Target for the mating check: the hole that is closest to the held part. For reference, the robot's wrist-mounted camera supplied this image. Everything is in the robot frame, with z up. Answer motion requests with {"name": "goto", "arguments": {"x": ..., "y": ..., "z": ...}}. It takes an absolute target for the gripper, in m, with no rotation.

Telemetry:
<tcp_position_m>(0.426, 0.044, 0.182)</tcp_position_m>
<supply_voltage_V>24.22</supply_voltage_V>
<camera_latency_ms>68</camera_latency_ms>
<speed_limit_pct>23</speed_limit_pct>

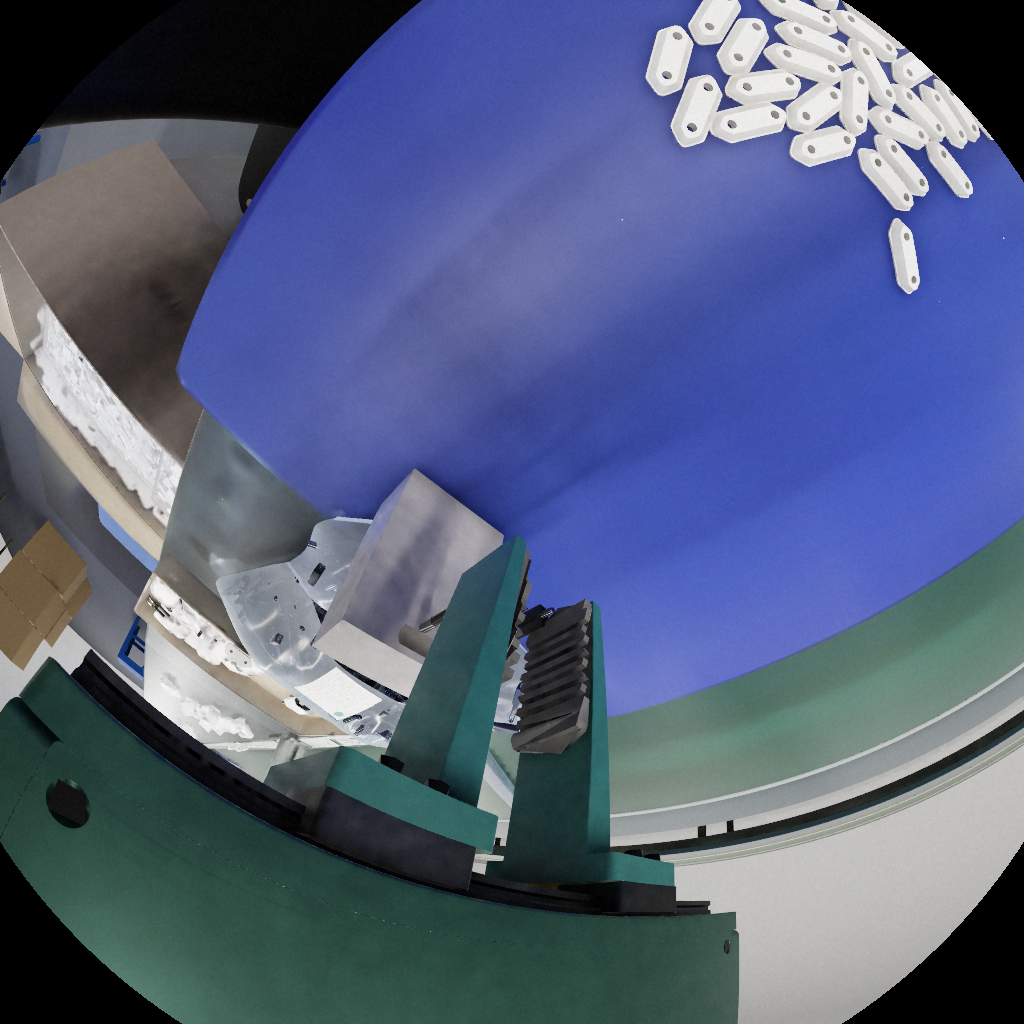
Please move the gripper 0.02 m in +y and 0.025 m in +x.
{"name": "goto", "arguments": {"x": 0.451, "y": 0.064, "z": 0.182}}
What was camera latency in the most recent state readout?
68 ms
